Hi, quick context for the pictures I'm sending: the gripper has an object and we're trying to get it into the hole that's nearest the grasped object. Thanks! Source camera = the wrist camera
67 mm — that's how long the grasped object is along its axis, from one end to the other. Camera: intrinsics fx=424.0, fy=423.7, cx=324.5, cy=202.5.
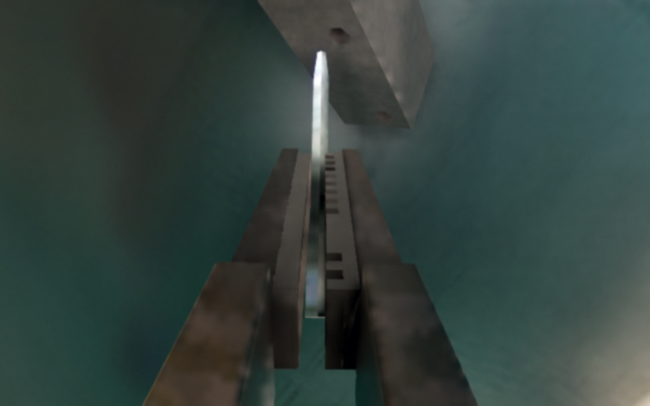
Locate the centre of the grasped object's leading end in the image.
[321, 53]

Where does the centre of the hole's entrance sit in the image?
[339, 36]

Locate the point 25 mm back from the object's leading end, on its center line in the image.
[320, 140]

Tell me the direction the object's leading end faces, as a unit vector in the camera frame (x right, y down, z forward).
[0.01, -0.95, 0.30]

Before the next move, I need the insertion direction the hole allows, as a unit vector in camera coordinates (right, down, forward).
[0.33, -0.91, 0.26]

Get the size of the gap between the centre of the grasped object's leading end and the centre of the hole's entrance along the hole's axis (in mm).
14.1

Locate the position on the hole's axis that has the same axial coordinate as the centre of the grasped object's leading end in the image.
[323, 75]

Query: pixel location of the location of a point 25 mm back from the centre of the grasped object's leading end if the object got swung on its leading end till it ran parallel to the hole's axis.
[287, 135]

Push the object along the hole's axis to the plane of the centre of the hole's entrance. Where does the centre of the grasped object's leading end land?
[338, 11]

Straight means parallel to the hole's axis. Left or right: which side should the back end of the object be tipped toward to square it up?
Left

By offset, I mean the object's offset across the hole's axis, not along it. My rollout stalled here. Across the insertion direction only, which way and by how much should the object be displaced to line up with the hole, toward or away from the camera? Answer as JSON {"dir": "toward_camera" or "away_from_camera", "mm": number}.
{"dir": "away_from_camera", "mm": 9.5}

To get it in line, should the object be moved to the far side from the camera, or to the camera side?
To the far side from the camera, 9.5 mm.

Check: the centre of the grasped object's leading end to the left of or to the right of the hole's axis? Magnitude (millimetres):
2.8 mm left

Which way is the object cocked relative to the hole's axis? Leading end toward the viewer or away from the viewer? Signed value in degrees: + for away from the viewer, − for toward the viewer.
5.9

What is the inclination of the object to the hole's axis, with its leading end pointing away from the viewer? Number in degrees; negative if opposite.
5.9
